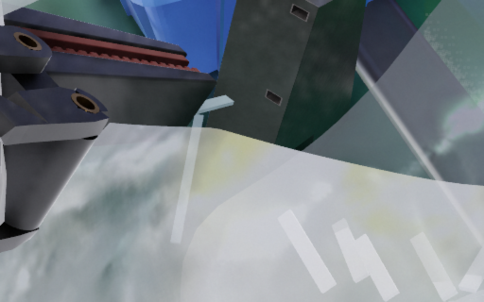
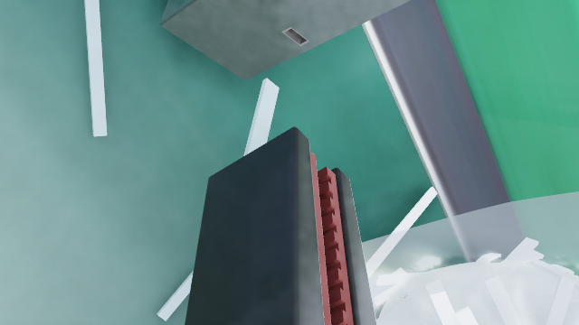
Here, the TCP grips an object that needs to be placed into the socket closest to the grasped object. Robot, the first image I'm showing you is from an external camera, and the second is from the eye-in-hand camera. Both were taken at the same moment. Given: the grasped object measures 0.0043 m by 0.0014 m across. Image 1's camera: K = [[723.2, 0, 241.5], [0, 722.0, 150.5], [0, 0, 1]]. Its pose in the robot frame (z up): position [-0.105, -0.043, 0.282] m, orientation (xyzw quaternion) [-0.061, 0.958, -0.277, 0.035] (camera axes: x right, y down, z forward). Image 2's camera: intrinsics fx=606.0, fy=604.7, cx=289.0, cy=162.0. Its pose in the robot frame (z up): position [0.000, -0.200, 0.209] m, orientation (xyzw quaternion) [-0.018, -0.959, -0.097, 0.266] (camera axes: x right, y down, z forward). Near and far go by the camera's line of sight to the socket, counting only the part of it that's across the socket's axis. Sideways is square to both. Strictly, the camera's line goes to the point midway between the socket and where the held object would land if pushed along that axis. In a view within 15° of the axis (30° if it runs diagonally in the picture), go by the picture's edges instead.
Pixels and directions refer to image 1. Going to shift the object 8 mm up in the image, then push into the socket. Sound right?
Not yet. That move goes the wrong way. Swing the object's rear end 10° down in the image and 6° farther from the camera, pivoting on its leading end. Shift the object 8 mm down in the image. Then push it straight in.
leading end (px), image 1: (229, 99)
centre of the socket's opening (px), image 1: (273, 97)
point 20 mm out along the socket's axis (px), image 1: (241, 117)
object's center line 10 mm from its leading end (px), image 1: (210, 104)
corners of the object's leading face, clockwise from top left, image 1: (225, 95), (234, 101), (232, 104), (224, 98)
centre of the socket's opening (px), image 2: (295, 36)
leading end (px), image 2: (271, 84)
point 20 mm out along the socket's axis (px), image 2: (279, 98)
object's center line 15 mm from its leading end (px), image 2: (259, 130)
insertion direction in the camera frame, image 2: [0.21, -0.88, 0.42]
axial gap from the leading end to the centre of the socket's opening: 21 mm
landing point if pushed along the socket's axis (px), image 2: (289, 18)
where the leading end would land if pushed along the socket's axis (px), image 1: (263, 80)
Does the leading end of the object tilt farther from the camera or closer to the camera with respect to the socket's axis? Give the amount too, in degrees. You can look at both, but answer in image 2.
farther, 11°
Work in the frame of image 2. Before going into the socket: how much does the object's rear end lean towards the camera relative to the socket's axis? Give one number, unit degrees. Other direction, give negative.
11
